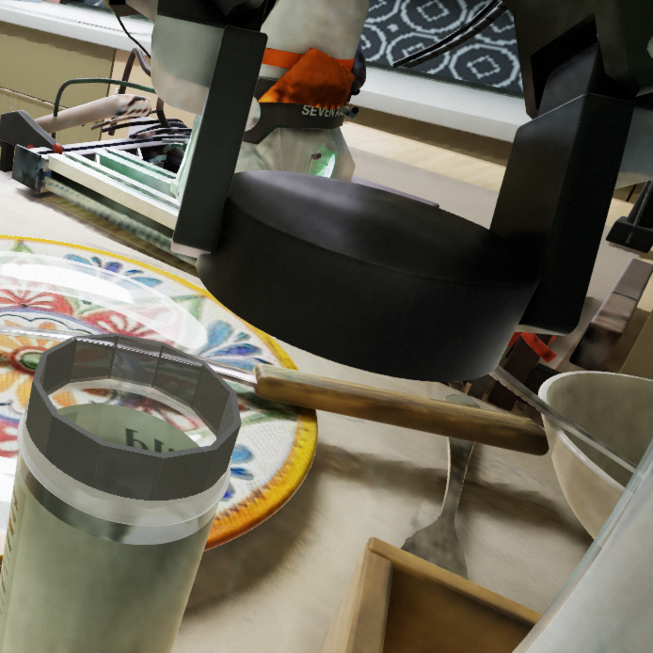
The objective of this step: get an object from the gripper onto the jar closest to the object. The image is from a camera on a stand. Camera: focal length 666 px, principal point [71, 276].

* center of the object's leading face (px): [338, 299]
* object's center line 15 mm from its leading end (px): [368, 221]
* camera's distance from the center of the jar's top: 14.7 cm
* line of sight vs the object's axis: 69.5°
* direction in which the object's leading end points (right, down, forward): [-0.17, 0.89, 0.41]
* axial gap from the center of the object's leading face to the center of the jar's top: 33.4 mm
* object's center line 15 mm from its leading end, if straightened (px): [367, 220]
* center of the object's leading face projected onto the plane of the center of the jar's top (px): [285, 448]
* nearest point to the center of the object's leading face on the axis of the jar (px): [170, 244]

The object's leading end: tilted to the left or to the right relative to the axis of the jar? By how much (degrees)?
left, 0.9°

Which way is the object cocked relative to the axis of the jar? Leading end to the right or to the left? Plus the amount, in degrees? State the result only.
left, 0.9°

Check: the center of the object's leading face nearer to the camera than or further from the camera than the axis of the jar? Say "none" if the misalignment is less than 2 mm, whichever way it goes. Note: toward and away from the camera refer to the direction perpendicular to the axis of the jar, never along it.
nearer
